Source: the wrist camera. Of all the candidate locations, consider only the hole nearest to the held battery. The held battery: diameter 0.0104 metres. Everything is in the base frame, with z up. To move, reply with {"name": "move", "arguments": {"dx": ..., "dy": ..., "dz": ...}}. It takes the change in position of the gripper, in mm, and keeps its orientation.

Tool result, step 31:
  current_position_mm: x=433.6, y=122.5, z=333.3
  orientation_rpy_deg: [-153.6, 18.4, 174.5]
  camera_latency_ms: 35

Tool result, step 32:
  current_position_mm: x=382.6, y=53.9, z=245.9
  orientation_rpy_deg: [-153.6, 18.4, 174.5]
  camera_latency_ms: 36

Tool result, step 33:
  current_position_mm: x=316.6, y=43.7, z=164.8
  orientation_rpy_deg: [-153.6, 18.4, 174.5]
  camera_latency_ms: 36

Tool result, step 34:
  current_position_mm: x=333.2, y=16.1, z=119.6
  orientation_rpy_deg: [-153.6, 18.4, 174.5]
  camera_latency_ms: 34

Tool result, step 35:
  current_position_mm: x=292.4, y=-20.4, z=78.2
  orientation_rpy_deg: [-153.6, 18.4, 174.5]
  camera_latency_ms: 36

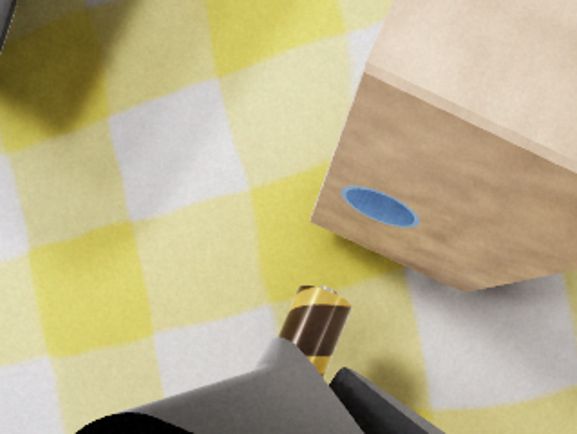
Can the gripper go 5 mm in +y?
{"name": "move", "arguments": {"dx": 0.0, "dy": 5.0, "dz": 0.0}}
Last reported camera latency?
36 ms
